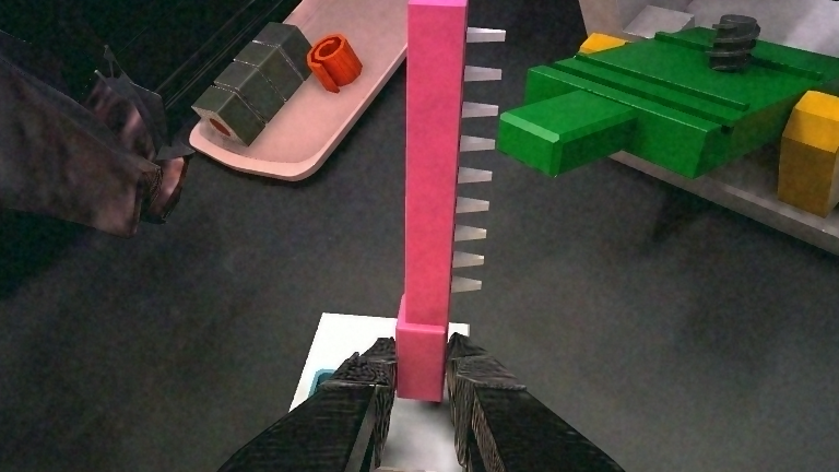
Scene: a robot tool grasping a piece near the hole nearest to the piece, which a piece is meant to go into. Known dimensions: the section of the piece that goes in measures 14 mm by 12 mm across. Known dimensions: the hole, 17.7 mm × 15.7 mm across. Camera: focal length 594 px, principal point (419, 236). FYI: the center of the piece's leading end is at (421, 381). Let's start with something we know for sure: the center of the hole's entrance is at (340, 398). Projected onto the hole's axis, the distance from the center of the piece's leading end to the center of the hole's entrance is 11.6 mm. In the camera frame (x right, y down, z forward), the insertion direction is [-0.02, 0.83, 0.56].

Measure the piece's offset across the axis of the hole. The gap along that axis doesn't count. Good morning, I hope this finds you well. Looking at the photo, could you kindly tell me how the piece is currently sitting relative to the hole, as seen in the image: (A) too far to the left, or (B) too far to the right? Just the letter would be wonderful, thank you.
B
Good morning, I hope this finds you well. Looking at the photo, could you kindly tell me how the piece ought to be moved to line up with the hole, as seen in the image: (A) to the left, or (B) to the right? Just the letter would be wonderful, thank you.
A
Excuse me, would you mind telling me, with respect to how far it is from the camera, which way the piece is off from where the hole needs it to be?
Too near the camera
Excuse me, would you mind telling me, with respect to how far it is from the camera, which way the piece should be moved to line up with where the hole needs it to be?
Farther from the camera
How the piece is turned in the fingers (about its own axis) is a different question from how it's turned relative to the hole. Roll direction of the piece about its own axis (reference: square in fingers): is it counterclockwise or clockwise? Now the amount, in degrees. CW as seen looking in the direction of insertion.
5 degrees clockwise
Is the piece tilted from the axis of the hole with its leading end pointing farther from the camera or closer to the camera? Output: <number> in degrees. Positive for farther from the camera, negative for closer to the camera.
-1
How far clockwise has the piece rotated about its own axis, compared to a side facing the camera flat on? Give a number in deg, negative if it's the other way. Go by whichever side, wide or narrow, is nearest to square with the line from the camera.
5
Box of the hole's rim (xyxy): [304, 372, 373, 426]
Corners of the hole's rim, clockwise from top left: (320, 372), (373, 376), (363, 426), (304, 421)
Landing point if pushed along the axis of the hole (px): (420, 411)
